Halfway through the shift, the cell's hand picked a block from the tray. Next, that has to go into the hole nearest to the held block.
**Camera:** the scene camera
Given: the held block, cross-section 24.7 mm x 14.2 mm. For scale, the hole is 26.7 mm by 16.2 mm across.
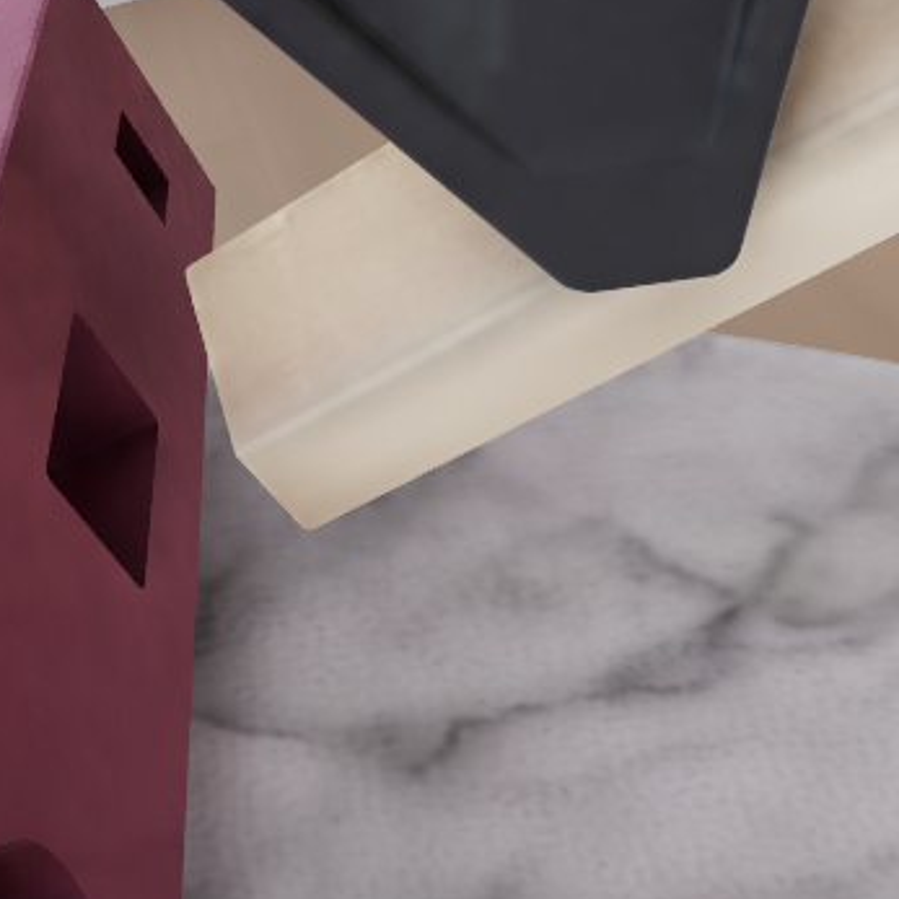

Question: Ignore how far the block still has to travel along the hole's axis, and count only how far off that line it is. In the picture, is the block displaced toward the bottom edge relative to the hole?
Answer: Yes
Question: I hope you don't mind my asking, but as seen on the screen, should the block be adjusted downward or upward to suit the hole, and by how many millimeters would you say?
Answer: Upward, 1.6 mm
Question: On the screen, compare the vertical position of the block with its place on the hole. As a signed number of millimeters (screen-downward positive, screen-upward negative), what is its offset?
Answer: +1.6 mm
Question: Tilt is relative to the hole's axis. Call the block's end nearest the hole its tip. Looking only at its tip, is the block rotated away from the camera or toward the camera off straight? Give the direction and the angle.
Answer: Toward the camera, 4°
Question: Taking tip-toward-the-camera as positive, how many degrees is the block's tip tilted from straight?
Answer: 4 degrees
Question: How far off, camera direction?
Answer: 1.0 mm too far from the camera.
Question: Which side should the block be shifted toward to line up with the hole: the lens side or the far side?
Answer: the lens side
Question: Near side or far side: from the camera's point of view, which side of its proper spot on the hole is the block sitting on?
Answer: Far side
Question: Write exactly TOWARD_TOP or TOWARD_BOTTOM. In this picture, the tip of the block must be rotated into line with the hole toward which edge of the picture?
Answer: TOWARD_TOP
